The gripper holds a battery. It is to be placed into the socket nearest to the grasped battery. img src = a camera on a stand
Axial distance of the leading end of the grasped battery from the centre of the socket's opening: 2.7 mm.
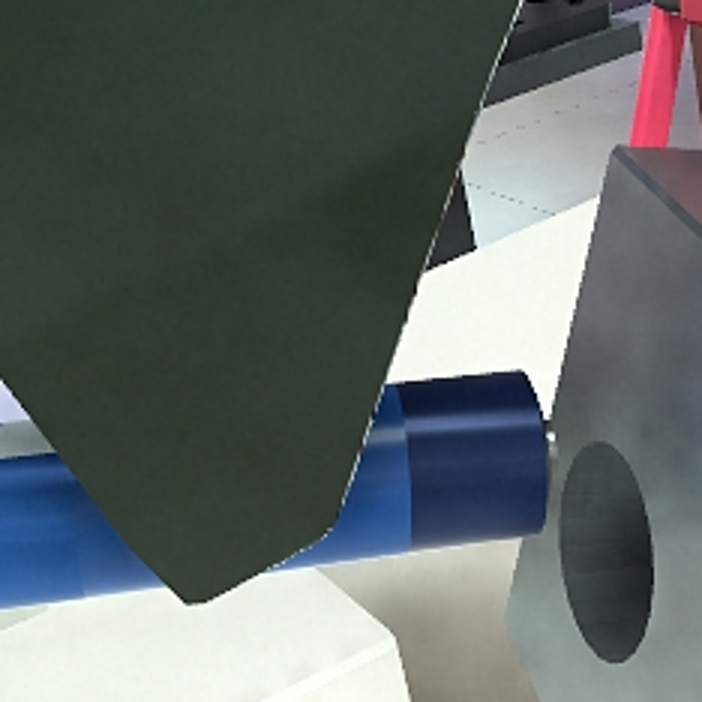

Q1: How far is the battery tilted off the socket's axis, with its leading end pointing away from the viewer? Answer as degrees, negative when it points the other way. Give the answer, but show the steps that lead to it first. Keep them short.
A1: If it were straight, the battery would be seen about 66° from end-on
It's seen about 77° from end-on
Its tail end leans 77 - 66 = 11° away from the viewer, so its leading end points toward the viewer
Answer: -11

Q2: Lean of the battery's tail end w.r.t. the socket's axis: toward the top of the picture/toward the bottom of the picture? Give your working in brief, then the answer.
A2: Leading end at [549, 448]
30 mm back along its center line: [195, 491]
If it were straight, that would be at [199, 469]
The difference has a component of 19.0 px toward the bottom of the picture
At about 13.02 px/mm, that's 19.0 / 13.02 = 1.5 mm
Its tail end leans asin(1.5 / 30) = 3° that way, so its leading end points toward the top of the picture
Answer: down

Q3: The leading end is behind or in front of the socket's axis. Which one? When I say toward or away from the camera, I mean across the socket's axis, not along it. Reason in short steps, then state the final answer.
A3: Leading end at [549, 448], socket at [603, 549]
Gap along the axis ≈ 2.7 mm
Pushed straight in, it lands at [576, 447]
Its miss has a component of 18.2 px away from the viewer
Scale that way ≈ 5.0 px/mm
Offset = 18.2 / 5.0 = 3.6 mm
Answer: behind

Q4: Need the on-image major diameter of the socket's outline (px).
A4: 224

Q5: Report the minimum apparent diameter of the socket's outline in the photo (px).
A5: 93

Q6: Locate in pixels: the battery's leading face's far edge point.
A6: [535, 451]

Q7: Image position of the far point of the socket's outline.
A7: [559, 549]

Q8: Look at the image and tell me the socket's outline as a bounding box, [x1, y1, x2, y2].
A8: [559, 440, 653, 663]

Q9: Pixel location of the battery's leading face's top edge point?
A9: [541, 380]

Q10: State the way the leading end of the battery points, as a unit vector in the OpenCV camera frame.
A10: [0.96, -0.04, 0.26]
